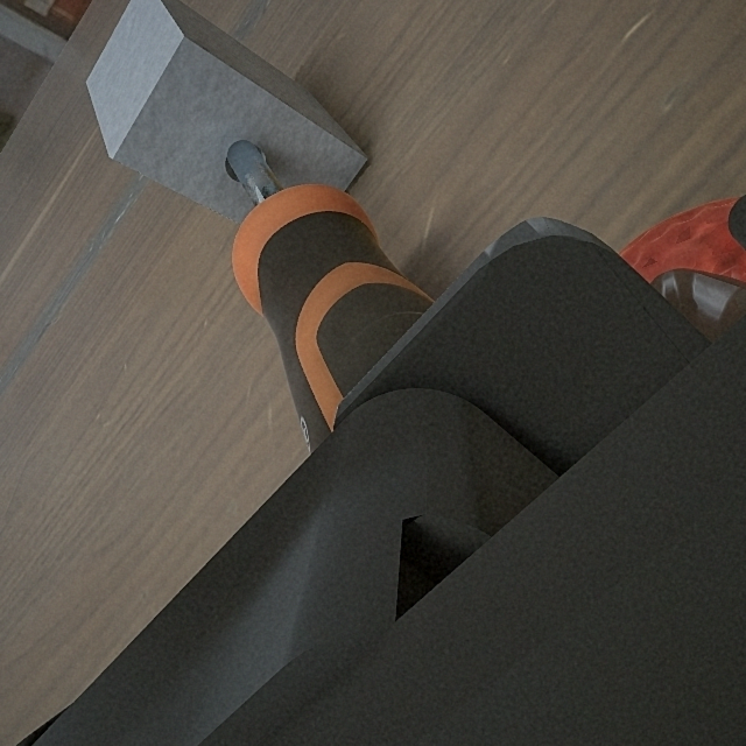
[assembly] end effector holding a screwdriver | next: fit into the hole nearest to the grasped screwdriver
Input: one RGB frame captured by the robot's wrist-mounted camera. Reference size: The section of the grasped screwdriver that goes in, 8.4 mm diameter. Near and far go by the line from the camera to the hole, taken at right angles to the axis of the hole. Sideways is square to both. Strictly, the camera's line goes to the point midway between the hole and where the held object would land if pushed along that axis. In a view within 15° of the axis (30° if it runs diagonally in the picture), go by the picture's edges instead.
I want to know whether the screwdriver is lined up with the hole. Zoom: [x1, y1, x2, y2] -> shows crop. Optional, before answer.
[180, 90, 310, 220]
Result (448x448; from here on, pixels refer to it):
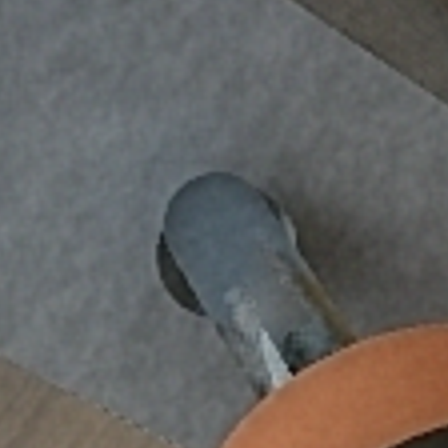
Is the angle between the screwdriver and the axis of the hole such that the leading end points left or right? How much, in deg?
0°
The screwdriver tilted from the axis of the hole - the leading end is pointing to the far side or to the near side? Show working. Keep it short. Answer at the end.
Leading end at x=214, y=222
30 mm back along its center line: x=329, y=404
If it were straight, that would be at x=322, y=396
The difference has a component of 10.7 px to the far side
At about 12.57 px/mm, that's 10.7 / 12.57 = 0.9 mm
Its tail end leans asin(0.9 / 30) = 2° that way, so its leading end points to the near side
Answer: Near side
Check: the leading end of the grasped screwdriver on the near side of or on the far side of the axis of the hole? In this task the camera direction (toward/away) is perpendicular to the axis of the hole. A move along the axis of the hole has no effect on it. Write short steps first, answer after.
Leading end at x=214, y=222, hole at x=227, y=253
Gap along the axis ≈ 1.4 mm
Pushed straight in, it lands at x=210, y=214
Its miss has a component of 41.5 px to the near side
Scale that way ≈ 11.85 px/mm
Offset = 41.5 / 11.85 = 3.5 mm
Answer: Near side
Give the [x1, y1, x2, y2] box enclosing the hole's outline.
[157, 184, 296, 319]
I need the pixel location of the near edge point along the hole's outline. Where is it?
x=191, y=195
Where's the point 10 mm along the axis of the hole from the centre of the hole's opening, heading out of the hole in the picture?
x=260, y=307
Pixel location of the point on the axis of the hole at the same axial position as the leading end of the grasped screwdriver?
x=231, y=260
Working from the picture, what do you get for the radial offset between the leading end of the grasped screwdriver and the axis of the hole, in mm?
3.5
